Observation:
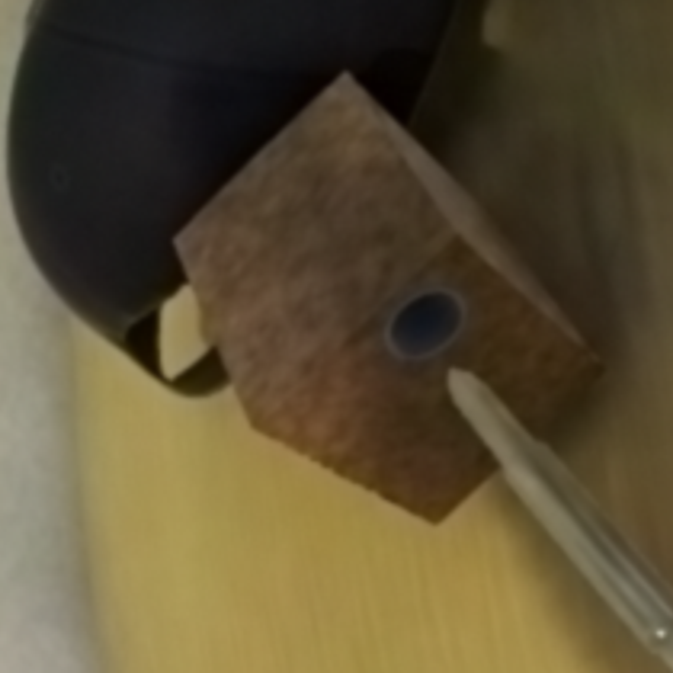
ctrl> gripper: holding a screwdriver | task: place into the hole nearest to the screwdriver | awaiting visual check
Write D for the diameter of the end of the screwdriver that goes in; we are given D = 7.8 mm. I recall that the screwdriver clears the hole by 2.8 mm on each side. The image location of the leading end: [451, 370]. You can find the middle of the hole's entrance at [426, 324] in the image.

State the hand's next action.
Swing the screwdriver's back end 5° left, pivoting on its leading end. Shift the screwdriver 5.2 mm away from the camera. Then push it straight in.
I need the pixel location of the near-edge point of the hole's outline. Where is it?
[411, 301]
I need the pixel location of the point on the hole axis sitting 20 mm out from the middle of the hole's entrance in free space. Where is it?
[476, 403]
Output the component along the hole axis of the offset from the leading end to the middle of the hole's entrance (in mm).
15.9 mm
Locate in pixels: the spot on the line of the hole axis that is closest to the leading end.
[465, 386]
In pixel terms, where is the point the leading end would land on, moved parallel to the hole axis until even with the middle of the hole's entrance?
[412, 308]
